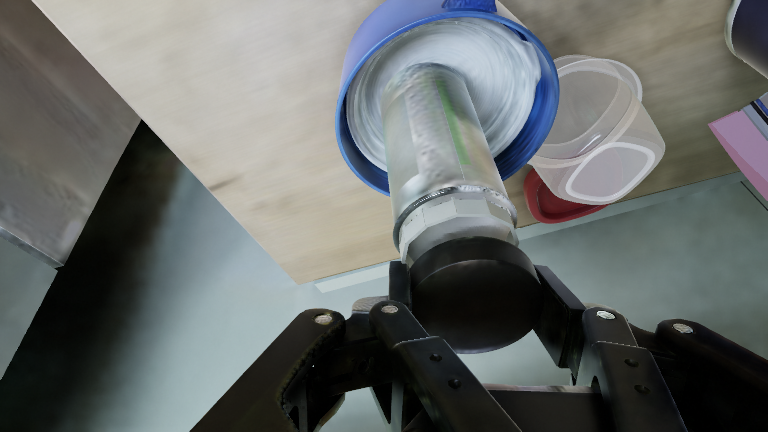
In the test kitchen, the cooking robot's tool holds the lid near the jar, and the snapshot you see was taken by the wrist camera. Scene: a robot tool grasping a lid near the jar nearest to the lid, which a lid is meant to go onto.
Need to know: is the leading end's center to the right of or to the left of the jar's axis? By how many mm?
Right, 0.3 mm
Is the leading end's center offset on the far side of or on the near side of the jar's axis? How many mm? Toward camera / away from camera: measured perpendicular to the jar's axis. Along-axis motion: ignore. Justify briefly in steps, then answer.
Leading end at [469, 287], jar at [459, 252]
Gap along the axis ≈ 8.0 mm
Pushed straight on, it lands at [464, 270]
Its miss has a component of 18.1 px to the far side
Scale that way ≈ 1.47 px/mm
Offset = 18.1 / 1.47 = 12.3 mm
Answer: Far side, 12.3 mm
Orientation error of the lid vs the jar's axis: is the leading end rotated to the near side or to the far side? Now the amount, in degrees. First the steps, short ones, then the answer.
Leading end at [469, 287]
10 mm back along its center line: [473, 307]
If it were straight, that would be at [475, 310]
The difference has a component of 3.1 px to the near side
At about 1.31 px/mm, that's 3.1 / 1.31 = 2.4 mm
Its rear end leans asin(2.4 / 10) = 14° that way, so its leading end points to the far side
Answer: Far side, 14°
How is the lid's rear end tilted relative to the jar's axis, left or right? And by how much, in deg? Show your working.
Leading end at [469, 287]
10 mm back along its center line: [473, 307]
If it were straight, that would be at [475, 310]
The difference has a component of 0.5 px left
At about 2.78 px/mm, that's 0.5 / 2.78 = 0.2 mm
Its rear end leans asin(0.2 / 10) = 1° that way, so its leading end points right
Answer: Left, 1°
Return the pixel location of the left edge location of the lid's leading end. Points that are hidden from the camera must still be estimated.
[405, 300]
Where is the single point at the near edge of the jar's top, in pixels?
[450, 215]
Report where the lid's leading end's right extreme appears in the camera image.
[536, 274]
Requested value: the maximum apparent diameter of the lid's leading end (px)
133 px
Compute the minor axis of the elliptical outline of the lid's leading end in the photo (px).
93 px
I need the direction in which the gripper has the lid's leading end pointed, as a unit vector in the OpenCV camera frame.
[0.01, -0.58, 0.82]
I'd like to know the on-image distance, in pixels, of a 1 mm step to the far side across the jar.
1.6
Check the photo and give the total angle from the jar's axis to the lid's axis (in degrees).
14°
